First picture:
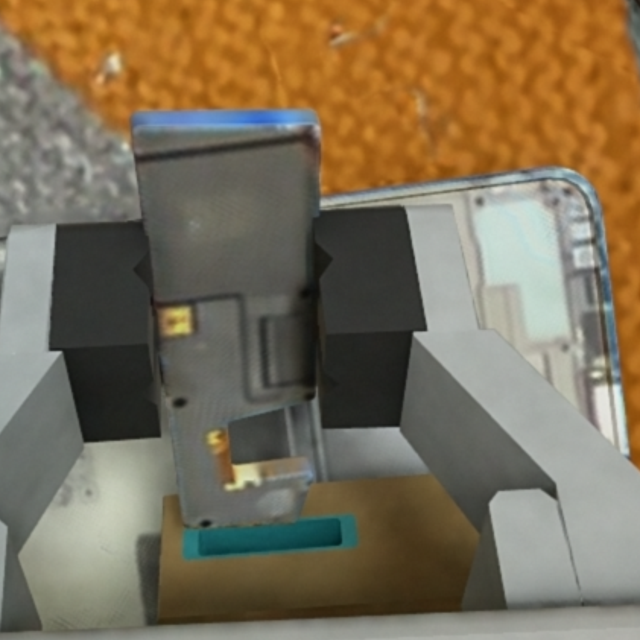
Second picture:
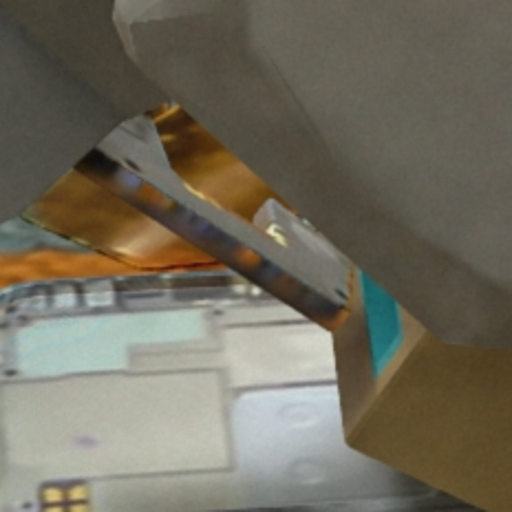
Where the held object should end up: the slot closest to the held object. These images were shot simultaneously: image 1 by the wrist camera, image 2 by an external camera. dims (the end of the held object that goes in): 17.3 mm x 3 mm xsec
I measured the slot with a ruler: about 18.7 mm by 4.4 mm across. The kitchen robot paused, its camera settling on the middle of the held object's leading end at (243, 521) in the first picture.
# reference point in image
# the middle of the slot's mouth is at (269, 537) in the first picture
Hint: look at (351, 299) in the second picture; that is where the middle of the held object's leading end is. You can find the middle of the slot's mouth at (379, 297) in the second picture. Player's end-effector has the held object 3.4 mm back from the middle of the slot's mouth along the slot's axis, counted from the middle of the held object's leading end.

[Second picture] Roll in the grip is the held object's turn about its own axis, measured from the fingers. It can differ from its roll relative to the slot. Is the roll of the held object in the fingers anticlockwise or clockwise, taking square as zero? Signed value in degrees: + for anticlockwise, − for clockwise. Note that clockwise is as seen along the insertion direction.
5.3
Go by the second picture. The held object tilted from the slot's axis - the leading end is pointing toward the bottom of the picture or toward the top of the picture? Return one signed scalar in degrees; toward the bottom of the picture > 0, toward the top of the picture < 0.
7.0
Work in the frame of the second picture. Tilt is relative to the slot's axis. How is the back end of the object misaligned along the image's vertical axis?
Tilted up
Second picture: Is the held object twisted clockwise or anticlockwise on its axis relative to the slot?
Anticlockwise
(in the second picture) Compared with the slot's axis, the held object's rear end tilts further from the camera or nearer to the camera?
Further
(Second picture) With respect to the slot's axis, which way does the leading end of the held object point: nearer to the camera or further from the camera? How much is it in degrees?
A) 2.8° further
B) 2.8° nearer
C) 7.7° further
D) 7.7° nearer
B
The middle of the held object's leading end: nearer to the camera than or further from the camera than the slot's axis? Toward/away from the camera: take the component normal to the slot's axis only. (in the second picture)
Nearer
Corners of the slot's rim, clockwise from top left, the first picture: (198, 529), (339, 517), (342, 545), (198, 556)
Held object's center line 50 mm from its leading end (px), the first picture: (235, 237)
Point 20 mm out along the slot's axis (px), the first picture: (252, 430)
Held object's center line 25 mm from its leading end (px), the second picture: (137, 158)
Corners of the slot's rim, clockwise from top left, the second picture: (383, 230), (399, 333), (374, 366), (360, 262)
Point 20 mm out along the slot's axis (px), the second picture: (201, 209)
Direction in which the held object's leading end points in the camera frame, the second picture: [0.79, 0.52, 0.33]
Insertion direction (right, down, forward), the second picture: [0.83, 0.40, 0.38]
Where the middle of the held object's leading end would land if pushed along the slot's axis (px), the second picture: (381, 314)
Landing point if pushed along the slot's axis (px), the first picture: (246, 538)
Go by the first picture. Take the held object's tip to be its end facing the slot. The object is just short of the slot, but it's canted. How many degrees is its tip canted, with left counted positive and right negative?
+5.0°
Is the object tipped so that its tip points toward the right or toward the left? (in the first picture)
Its tip points toward the left.
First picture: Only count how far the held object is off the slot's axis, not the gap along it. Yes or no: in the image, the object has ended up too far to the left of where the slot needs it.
Yes
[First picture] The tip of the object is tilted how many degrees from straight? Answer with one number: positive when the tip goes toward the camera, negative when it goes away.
-5.6°
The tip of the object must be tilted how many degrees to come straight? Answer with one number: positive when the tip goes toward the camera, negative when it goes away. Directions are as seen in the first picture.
+5.6°
